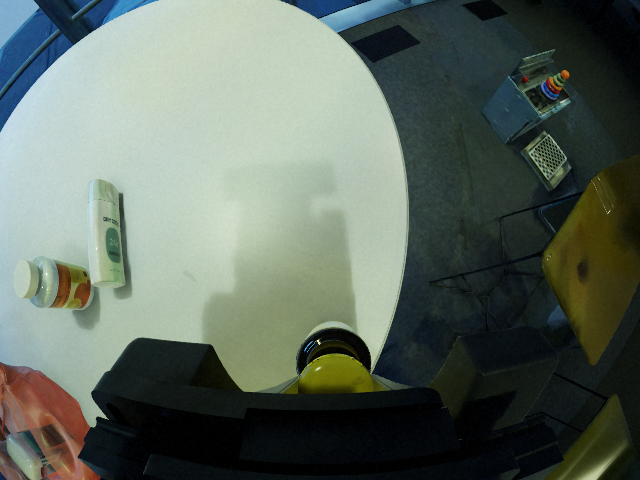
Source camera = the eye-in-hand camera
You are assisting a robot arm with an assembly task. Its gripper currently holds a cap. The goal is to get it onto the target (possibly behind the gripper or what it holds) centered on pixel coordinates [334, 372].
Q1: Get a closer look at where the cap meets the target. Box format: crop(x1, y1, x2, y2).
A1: crop(280, 330, 400, 450)
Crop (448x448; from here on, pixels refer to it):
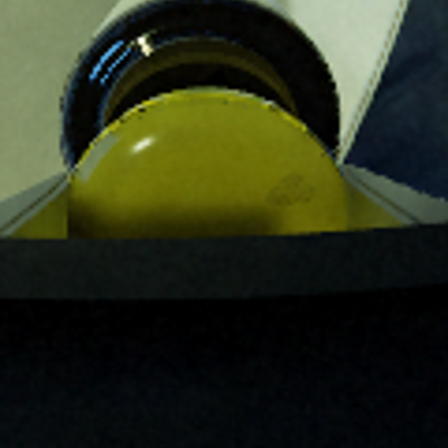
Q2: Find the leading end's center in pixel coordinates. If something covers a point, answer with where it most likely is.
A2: (206, 218)
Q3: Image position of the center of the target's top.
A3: (201, 160)
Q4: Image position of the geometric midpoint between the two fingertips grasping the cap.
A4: (198, 194)
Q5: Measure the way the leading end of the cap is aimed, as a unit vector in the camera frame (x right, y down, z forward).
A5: [0.04, 0.28, 0.96]
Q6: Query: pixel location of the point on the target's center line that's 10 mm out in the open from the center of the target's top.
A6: (202, 175)
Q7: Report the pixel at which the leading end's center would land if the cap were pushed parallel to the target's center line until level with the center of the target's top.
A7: (205, 204)
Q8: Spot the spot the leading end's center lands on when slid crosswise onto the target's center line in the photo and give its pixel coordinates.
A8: (202, 172)
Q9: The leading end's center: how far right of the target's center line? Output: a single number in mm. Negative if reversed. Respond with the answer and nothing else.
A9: 0.6
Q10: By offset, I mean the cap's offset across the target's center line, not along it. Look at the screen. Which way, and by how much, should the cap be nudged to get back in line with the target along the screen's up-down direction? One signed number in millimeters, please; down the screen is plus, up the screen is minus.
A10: -7.2 mm
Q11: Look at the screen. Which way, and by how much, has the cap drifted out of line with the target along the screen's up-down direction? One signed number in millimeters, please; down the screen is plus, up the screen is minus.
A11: +7.2 mm
